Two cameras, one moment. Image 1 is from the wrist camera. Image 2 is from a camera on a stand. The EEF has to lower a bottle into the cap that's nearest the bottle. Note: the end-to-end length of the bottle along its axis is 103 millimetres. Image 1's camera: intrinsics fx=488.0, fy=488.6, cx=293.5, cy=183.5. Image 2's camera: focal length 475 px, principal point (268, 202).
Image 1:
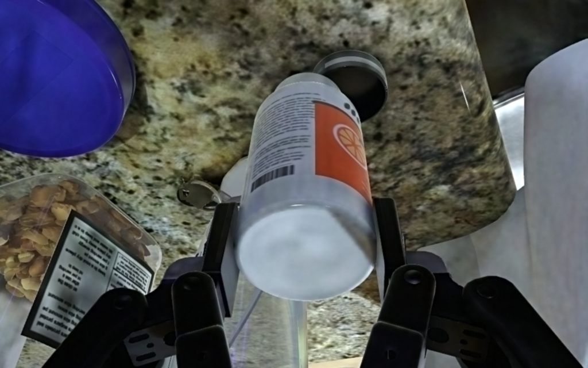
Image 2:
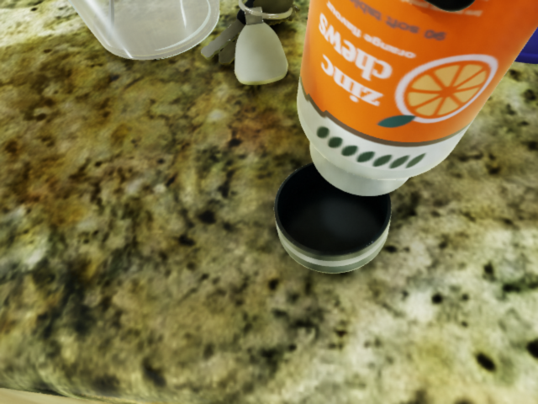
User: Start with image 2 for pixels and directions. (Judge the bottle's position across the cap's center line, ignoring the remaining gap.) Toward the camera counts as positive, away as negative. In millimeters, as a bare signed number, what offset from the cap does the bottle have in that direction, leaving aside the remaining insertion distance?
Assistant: -18.5

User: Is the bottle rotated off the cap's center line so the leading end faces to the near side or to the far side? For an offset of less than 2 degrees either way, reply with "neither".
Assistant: far side

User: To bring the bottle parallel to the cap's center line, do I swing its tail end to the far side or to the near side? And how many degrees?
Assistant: far side, 6 degrees

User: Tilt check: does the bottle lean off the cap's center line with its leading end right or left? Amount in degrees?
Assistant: left, 10 degrees

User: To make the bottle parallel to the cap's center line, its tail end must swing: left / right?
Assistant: left

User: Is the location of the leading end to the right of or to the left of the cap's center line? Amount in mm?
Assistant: right, 10.1 mm

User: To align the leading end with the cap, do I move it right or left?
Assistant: left
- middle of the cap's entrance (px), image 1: (348, 97)
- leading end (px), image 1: (307, 105)
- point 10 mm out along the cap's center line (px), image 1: (349, 110)
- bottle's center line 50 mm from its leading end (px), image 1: (306, 165)
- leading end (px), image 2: (362, 149)
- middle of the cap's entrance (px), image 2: (331, 203)
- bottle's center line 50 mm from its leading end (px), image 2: (405, 39)
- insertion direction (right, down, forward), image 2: [0.12, 0.56, 0.82]
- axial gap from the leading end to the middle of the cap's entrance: 6.7 mm
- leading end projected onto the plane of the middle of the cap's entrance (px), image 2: (361, 161)
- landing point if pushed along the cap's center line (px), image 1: (307, 97)

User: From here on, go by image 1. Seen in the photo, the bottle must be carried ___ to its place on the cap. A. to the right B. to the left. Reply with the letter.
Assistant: A

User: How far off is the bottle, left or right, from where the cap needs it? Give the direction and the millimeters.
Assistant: 21.0 mm left

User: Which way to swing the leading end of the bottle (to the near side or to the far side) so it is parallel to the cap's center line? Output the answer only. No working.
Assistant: near side
